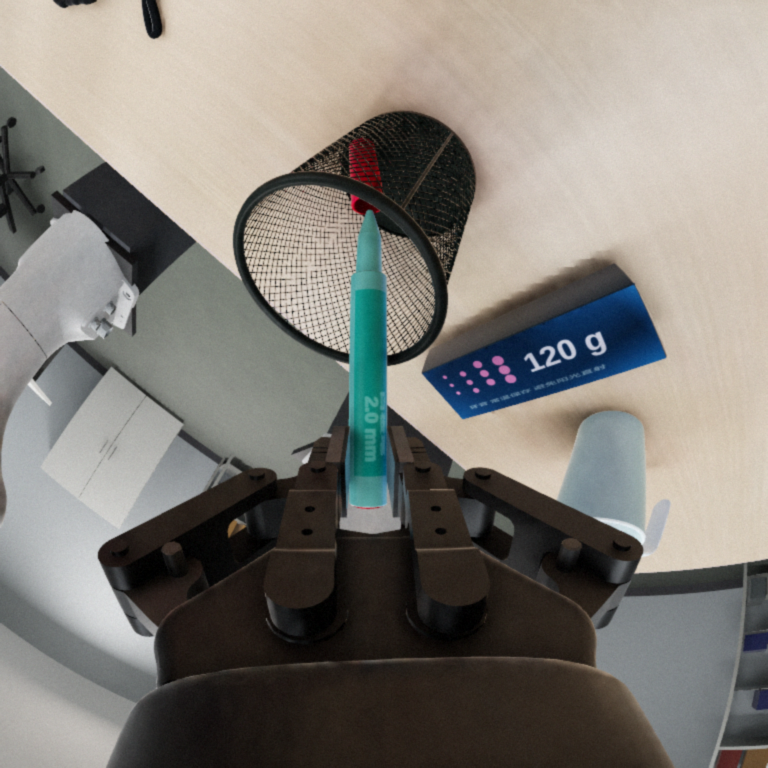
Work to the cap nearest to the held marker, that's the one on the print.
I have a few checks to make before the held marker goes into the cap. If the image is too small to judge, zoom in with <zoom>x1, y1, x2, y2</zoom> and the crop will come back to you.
<zoom>330, 190, 430, 290</zoom>
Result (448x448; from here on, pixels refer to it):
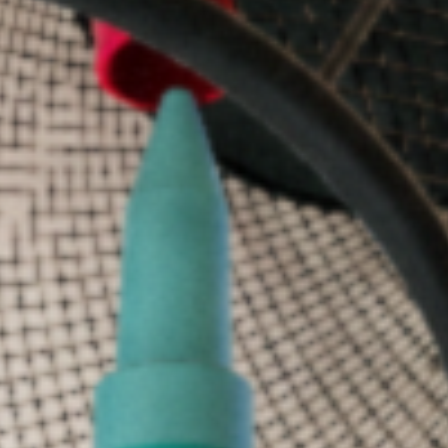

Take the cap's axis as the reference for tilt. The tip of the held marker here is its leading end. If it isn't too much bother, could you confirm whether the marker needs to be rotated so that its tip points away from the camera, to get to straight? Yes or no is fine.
Yes

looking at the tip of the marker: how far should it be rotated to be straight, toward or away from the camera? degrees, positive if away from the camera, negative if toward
+5°

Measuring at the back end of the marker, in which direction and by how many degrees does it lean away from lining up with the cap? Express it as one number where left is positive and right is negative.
+6°

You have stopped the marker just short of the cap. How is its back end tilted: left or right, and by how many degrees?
Left, 6°

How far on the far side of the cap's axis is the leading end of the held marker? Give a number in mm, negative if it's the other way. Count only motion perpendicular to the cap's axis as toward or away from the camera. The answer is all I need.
0.4

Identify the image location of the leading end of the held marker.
(178, 93)

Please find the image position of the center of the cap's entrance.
(172, 68)

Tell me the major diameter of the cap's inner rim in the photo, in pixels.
128 px

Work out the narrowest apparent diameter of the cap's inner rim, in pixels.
77 px

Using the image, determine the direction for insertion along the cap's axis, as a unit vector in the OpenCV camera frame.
[-0.11, -0.97, 0.20]

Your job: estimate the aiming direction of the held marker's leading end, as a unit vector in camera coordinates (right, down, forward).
[0.00, -0.99, 0.10]

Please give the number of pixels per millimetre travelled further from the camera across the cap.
5.6

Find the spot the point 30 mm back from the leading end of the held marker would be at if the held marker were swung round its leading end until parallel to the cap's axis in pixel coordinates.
(206, 328)
